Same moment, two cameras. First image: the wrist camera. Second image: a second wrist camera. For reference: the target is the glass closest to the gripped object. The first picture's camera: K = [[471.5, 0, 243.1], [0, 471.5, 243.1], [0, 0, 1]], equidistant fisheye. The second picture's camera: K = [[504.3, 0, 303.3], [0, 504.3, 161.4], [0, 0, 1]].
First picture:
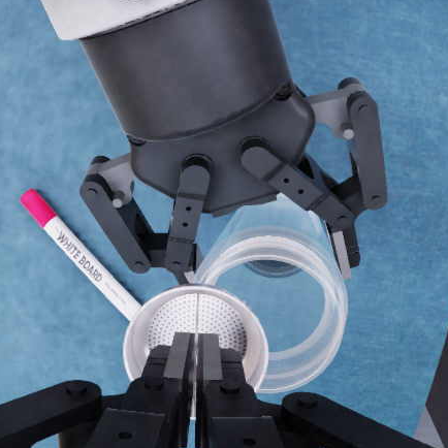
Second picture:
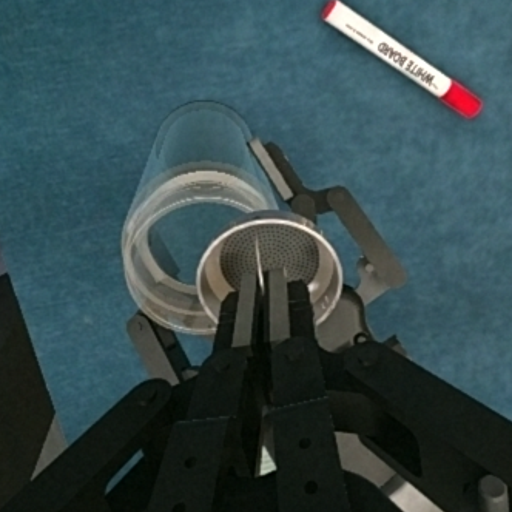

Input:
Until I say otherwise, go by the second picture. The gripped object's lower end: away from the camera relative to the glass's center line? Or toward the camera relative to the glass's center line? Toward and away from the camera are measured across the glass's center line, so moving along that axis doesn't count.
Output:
toward

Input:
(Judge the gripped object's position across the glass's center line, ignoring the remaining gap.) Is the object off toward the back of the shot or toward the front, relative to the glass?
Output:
Toward the front

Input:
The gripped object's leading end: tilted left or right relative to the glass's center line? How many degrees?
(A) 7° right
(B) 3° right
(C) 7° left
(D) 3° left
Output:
A

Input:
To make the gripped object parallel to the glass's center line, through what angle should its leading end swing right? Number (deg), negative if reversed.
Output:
-7

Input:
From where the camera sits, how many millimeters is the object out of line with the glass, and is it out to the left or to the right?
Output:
24.5 mm, to the right

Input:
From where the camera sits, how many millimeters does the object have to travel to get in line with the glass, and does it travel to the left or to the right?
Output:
24.5 mm, to the left

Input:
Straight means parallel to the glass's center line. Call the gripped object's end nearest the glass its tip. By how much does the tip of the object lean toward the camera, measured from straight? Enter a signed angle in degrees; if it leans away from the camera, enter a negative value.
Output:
6°

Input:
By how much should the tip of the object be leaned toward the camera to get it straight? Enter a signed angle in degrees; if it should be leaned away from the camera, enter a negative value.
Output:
-6°

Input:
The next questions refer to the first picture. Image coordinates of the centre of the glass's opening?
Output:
x=265, y=327

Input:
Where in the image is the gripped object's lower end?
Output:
x=197, y=342

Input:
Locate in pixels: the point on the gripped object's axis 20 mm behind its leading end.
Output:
x=194, y=363

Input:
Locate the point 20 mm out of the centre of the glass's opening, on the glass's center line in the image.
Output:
x=263, y=349

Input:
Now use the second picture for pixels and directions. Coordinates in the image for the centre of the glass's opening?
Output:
x=206, y=268

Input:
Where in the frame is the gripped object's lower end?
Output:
x=270, y=260

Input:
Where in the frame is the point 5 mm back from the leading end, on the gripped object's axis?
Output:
x=270, y=268

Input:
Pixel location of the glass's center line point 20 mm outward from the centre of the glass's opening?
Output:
x=206, y=294

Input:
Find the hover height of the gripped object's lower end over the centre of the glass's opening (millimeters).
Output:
12.9

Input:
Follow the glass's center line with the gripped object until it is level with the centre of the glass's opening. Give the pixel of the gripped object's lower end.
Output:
x=265, y=245

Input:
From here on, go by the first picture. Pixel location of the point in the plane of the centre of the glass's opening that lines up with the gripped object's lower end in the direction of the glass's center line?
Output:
x=203, y=328
